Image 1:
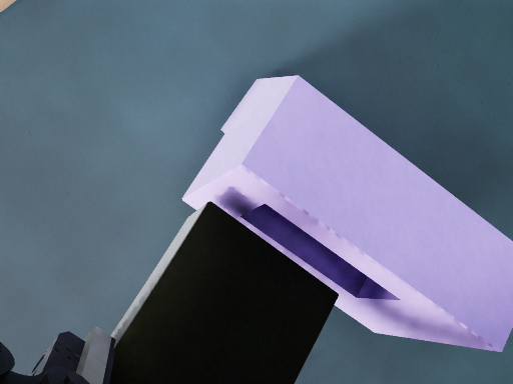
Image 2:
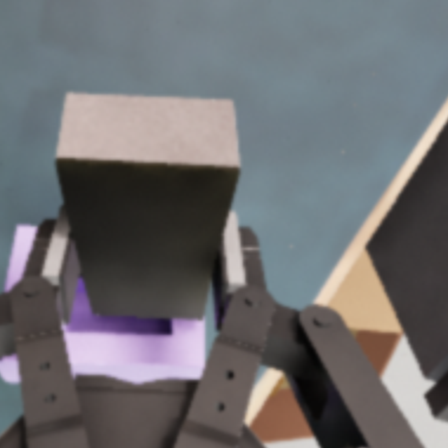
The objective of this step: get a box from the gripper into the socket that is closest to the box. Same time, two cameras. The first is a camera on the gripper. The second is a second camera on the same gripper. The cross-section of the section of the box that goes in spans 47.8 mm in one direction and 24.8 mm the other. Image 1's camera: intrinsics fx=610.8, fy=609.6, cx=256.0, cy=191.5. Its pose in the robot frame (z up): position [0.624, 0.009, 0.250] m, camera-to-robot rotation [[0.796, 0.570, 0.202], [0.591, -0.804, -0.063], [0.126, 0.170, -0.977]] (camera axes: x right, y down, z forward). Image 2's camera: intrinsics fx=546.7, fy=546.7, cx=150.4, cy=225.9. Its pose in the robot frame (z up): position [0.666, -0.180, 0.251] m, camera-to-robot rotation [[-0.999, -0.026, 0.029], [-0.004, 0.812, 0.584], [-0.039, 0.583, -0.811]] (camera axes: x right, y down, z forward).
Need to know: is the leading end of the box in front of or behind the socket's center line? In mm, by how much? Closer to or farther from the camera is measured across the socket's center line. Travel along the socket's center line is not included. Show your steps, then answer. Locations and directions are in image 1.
Image 1: leading end at (260, 252), socket at (315, 255)
Image 2: leading end at (149, 291), socket at (117, 305)
Let g be the gap along the axis, d the offset away from image 1's camera, and s the offset to the right in image 1
s ≈ -14.9 mm
In image 1 it looks 7.4 mm out along the axis: 0.97 g + 0.26 d + 0.01 s = 7.4
In image 2 it looks 3.9 mm out along the axis: 0.42 g + 0.9 d - 0.1 s = 3.9
Solving: g = 8.1 mm, d = -1.1 mm
So: In front, 1.1 mm
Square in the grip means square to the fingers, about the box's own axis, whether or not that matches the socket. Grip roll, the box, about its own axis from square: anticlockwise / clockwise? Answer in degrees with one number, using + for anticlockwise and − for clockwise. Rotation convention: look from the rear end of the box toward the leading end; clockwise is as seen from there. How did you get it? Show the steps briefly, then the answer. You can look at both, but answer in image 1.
Across its leading end, its midline runs from (197, 206) to (319, 295)
Square in the fingers, that would run from (196, 206) to (320, 295)
So it's rolled about 1° clockwise
So: -1
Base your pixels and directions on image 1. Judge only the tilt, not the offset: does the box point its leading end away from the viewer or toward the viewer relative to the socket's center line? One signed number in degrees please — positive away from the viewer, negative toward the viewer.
4
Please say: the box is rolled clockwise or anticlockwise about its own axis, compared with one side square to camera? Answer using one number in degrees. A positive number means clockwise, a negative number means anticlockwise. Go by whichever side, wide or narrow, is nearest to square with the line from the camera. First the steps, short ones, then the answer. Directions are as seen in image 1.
Across its leading end, its midline runs from (197, 206) to (319, 295)
Square to the camera, that would run from (193, 211) to (328, 293)
So it's rolled about 17° clockwise
So: 17
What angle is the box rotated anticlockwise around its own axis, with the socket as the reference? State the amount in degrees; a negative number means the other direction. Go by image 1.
-1
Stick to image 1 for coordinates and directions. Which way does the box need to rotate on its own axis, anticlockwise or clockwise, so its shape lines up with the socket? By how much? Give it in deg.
Anticlockwise, 1°
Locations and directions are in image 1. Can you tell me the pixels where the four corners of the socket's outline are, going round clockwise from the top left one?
(235, 213), (265, 203), (401, 300), (356, 297)
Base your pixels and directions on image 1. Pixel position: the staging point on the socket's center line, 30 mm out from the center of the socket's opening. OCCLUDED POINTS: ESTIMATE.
(266, 341)
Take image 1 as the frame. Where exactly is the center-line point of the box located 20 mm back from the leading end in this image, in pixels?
(226, 308)
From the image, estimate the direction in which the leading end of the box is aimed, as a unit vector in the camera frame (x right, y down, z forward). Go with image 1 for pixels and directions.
[0.50, -0.79, 0.36]
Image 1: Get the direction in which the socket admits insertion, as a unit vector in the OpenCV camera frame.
[0.50, -0.81, 0.30]
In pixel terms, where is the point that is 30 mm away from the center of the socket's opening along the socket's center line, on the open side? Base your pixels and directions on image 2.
(112, 274)
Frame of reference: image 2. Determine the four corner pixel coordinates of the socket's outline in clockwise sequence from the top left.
(65, 277), (173, 279), (172, 335), (57, 332)
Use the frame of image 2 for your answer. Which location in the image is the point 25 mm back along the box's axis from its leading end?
(149, 266)
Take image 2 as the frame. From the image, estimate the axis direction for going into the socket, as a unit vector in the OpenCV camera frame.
[0.01, 0.54, 0.84]
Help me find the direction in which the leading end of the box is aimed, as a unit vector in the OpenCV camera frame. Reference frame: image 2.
[0.00, 0.49, 0.87]
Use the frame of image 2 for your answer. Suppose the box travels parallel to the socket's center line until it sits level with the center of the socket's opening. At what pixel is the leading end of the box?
(149, 299)
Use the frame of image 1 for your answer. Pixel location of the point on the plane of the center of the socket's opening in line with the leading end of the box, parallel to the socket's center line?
(273, 229)
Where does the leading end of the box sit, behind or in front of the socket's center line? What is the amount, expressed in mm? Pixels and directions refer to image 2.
Behind, 1.6 mm
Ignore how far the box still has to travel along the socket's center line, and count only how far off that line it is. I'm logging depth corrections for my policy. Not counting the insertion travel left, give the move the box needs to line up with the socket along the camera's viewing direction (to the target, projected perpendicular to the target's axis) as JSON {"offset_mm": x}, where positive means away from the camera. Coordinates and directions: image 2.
{"offset_mm": -1.6}
